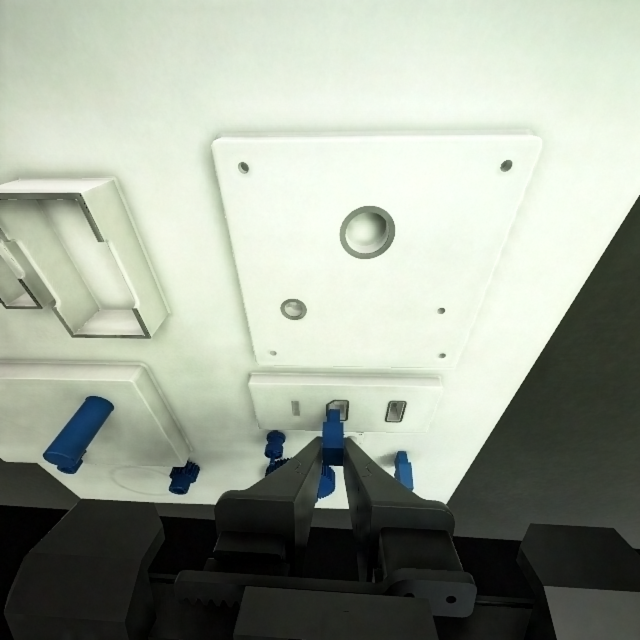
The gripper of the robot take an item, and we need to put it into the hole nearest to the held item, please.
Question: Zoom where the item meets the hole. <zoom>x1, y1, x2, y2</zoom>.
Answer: <zoom>280, 370, 380, 470</zoom>
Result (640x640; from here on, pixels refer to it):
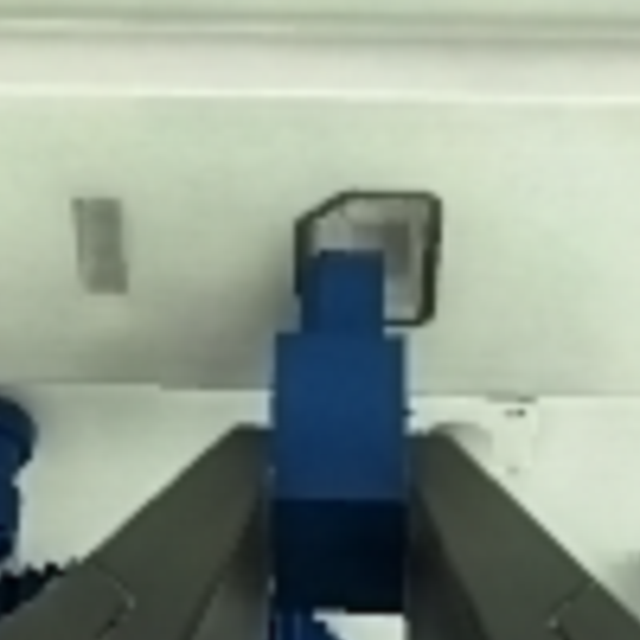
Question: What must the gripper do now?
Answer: Shift the item 2 mm to the right and 1 mm toward the viewer. Then push it straight in.
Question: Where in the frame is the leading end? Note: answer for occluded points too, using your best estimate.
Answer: x=343, y=299
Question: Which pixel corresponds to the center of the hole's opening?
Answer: x=366, y=261
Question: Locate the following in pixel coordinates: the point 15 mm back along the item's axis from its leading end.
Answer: x=340, y=441
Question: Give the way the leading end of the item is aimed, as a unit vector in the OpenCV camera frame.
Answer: [0.05, -0.63, 0.77]
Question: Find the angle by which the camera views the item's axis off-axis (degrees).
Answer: 57 deg
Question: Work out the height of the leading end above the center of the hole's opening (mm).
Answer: 3 mm
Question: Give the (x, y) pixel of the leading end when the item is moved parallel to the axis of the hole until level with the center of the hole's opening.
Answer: x=343, y=269
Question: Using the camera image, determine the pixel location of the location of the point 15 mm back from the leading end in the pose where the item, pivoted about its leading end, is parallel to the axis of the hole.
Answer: x=344, y=439
